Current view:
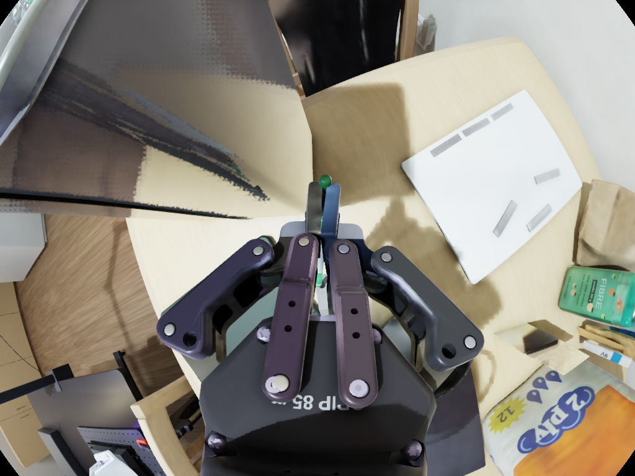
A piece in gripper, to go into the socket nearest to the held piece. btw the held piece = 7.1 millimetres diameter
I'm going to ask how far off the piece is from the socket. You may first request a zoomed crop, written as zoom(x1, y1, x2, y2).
zoom(270, 250, 370, 350)
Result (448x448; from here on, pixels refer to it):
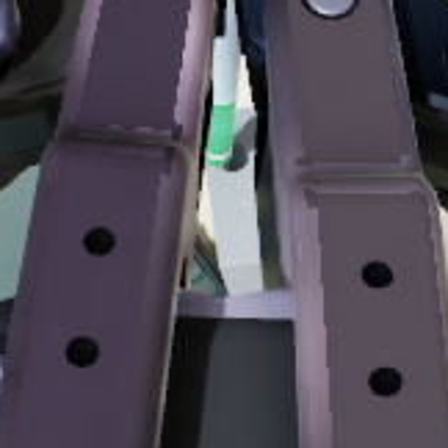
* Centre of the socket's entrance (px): (232, 157)
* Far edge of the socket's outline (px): (229, 143)
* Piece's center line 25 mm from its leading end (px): (218, 137)
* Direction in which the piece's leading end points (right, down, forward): [-0.02, 0.47, 0.88]
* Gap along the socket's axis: 3.0 mm
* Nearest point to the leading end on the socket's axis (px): (231, 152)
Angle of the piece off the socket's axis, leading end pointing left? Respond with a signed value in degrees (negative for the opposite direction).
6
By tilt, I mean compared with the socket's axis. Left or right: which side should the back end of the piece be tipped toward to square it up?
Left
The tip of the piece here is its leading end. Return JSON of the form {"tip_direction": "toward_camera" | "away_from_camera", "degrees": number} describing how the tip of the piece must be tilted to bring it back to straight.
{"tip_direction": "toward_camera", "degrees": 7}
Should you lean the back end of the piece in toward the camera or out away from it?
away
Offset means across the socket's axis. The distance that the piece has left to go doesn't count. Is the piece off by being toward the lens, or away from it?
Toward the lens, 3.0 mm.
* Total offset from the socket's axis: 5.8 mm
